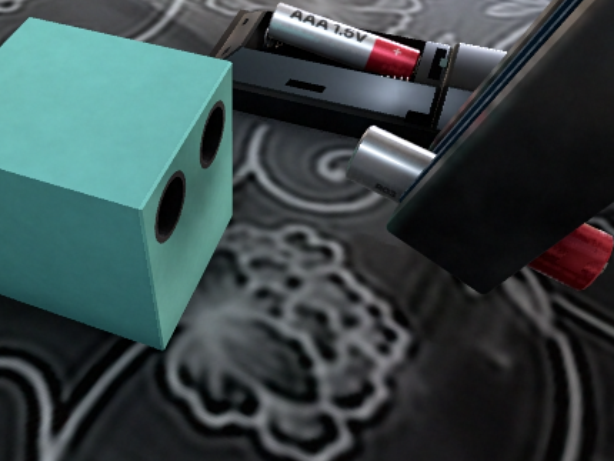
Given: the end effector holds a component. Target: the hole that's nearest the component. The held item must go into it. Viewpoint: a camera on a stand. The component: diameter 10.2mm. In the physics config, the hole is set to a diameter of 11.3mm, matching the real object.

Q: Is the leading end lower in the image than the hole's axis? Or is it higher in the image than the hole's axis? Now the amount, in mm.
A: Higher, 3.6 mm
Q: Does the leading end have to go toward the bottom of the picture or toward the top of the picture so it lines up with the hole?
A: Down
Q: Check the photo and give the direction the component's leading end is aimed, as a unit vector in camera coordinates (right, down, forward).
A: [-0.86, -0.47, 0.22]
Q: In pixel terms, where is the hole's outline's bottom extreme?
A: (206, 163)
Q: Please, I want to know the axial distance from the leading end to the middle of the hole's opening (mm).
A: 28.0 mm
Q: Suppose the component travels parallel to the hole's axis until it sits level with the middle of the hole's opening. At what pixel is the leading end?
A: (210, 114)
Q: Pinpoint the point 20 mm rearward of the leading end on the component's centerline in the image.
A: (462, 200)
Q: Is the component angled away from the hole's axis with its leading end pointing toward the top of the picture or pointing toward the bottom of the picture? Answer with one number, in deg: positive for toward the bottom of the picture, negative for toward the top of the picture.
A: -11.5
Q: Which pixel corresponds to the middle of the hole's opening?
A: (212, 135)
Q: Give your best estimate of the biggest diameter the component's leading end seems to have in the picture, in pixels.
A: 59 px
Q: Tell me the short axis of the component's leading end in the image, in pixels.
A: 6 px
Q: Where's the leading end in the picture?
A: (356, 150)
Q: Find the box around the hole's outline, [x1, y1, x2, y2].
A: [201, 106, 223, 163]
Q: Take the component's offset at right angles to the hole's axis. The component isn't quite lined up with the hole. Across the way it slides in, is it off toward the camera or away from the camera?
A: toward
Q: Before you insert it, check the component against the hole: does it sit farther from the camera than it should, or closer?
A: Closer
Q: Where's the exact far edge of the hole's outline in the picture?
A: (220, 136)
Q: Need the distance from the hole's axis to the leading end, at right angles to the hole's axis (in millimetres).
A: 6.0 mm
